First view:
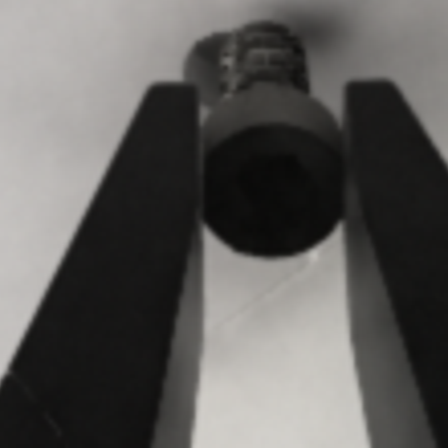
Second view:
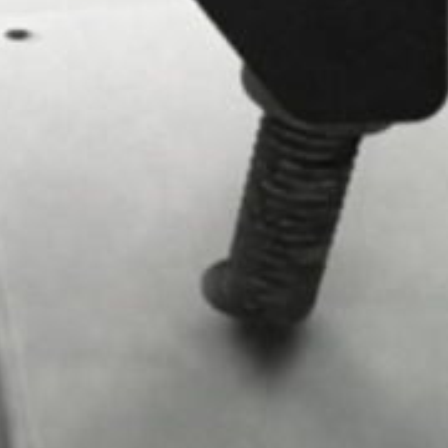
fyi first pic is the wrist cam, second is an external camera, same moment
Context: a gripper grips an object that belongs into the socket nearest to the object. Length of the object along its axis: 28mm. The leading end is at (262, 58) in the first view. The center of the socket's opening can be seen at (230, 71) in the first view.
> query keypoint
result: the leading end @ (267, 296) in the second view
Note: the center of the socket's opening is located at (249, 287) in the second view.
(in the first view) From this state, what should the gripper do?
Swing the object's back end 6.6° farther from the camera, pivoting on its leading end. Move the object 3.1 mm left and 2.3 mm farther from the camera. Then slide it straight in.
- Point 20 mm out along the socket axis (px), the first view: (238, 185)
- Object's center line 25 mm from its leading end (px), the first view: (271, 174)
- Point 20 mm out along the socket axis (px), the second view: (268, 92)
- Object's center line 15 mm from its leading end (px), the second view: (304, 152)
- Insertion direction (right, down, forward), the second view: [-0.04, 0.92, 0.39]
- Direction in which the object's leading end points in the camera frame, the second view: [-0.15, 0.90, 0.42]
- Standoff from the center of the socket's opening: 2.0 mm
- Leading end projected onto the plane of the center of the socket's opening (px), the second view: (265, 314)
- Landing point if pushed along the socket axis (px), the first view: (261, 48)

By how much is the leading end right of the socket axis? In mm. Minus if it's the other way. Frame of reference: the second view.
+1.7

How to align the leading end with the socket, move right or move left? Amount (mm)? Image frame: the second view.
Left, 1.7 mm
